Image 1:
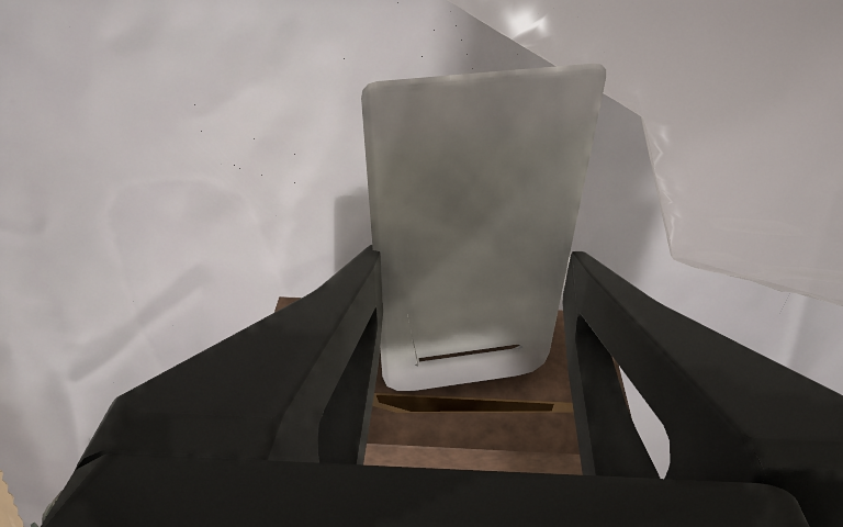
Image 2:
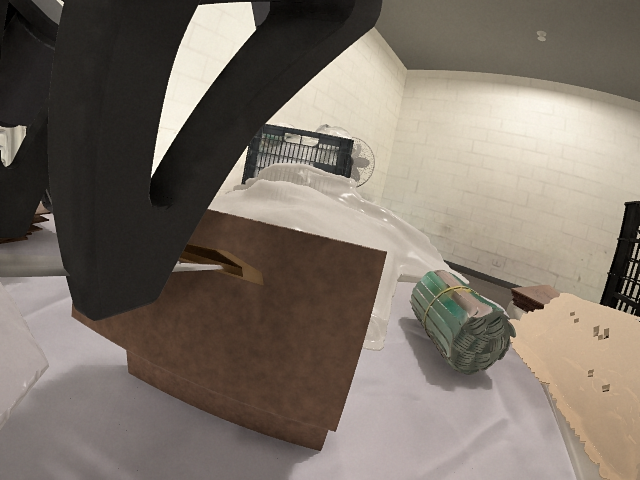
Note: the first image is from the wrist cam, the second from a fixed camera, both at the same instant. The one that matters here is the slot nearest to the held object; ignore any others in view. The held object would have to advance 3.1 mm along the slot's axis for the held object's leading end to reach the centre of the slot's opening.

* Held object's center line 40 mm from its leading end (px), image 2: (41, 261)
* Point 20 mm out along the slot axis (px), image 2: (125, 242)
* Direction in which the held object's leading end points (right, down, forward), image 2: [0.10, 0.07, 0.99]
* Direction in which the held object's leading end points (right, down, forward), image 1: [0.00, 0.74, 0.67]
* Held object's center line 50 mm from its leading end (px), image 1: (477, 238)
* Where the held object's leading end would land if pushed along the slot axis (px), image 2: (168, 262)
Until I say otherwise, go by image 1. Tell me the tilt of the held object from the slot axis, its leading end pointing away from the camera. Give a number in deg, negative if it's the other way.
1
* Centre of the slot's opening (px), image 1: (464, 406)
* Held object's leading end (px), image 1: (466, 384)
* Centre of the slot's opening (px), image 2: (172, 246)
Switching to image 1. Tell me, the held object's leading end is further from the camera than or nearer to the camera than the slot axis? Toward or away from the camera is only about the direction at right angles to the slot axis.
Further
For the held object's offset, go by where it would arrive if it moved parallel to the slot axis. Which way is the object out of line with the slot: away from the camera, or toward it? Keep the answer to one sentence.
It is out of line away from the camera.
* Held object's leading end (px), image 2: (162, 262)
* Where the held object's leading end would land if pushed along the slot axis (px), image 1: (465, 391)
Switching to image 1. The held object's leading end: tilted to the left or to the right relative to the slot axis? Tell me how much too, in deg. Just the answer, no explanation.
Right, 1°
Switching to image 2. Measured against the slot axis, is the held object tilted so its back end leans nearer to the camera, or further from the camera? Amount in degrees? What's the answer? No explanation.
Nearer, 1°
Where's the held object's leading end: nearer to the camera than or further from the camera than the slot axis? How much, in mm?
Further, 1.3 mm
